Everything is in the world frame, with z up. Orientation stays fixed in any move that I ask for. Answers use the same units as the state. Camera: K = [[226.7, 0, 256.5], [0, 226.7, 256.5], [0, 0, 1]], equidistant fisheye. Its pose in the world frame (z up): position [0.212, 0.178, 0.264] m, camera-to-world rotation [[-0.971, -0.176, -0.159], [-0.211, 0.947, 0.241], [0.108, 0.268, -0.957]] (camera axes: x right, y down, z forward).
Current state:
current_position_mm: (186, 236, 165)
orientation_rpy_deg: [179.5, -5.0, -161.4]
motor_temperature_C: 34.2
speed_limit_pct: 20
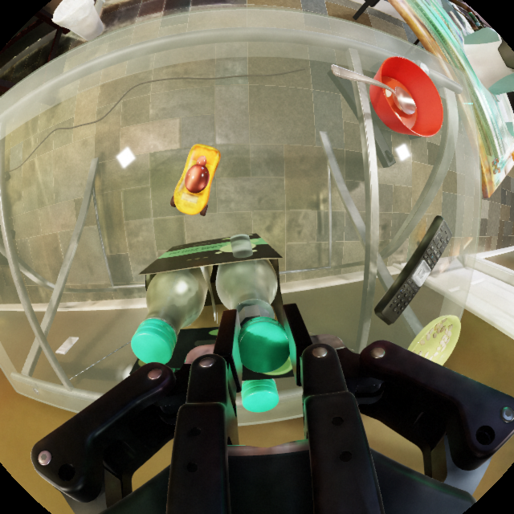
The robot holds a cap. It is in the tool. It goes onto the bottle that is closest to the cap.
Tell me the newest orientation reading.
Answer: [179.5, -5.0, -161.4]

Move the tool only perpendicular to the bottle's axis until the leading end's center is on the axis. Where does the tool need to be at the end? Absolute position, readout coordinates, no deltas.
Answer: (189, 235, 165)

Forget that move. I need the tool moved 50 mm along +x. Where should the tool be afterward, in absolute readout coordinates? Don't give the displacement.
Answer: (236, 236, 165)
